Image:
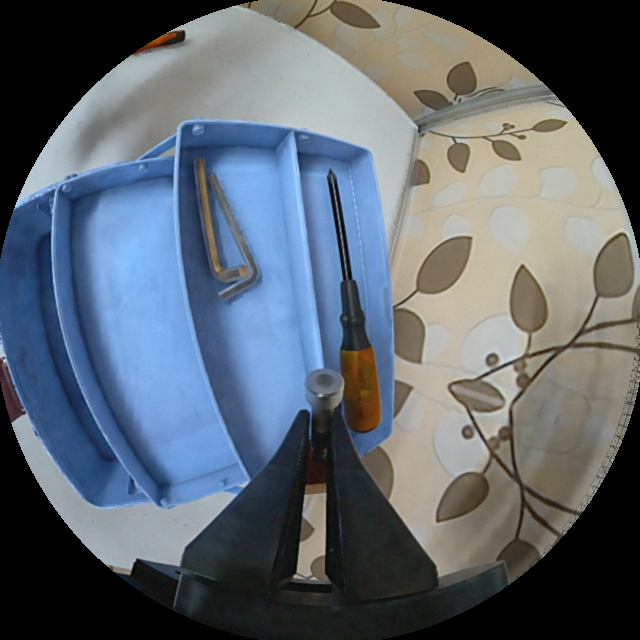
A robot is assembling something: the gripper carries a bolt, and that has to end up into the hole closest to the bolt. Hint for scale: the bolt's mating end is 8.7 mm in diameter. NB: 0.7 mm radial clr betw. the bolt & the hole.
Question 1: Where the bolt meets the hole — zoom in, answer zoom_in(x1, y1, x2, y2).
zoom_in(260, 410, 360, 510)
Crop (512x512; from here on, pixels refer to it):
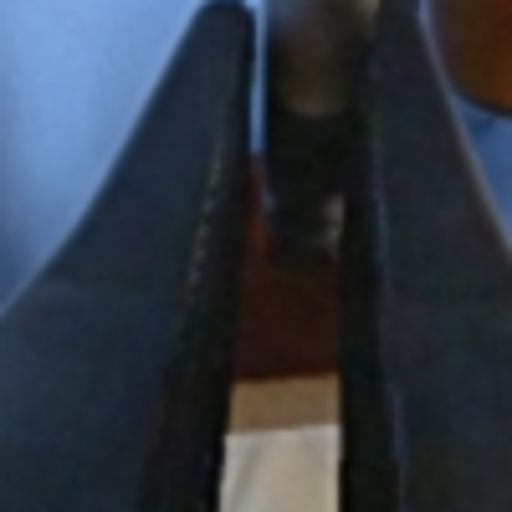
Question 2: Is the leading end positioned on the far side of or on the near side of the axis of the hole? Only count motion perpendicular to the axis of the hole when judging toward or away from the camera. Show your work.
Leading end at (304, 213), hole at (301, 234)
Gap along the axis ≈ 10.2 mm
Pushed straight in, it lands at (300, 249)
Its miss has a component of 14.8 px to the near side
Scale that way ≈ 7.92 px/mm
Offset = 14.8 / 7.92 = 1.9 mm
Final answer: near side
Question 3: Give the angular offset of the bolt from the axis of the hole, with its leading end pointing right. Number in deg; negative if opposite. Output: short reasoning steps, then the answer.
Leading end at (304, 213)
30 mm back along its center line: (315, 60)
If it were straight, that would be at (317, 69)
The difference has a component of 2.4 px left
At about 12.16 px/mm, that's 2.4 / 12.16 = 0.2 mm
Its rear end leans asin(0.2 / 30) = 0° that way
Final answer: 0
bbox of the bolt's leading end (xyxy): [261, 178, 346, 250]
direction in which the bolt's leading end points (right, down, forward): [-0.03, 0.86, 0.51]
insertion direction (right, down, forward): [-0.04, 0.84, 0.53]
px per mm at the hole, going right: 9.1
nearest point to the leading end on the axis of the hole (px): (304, 198)
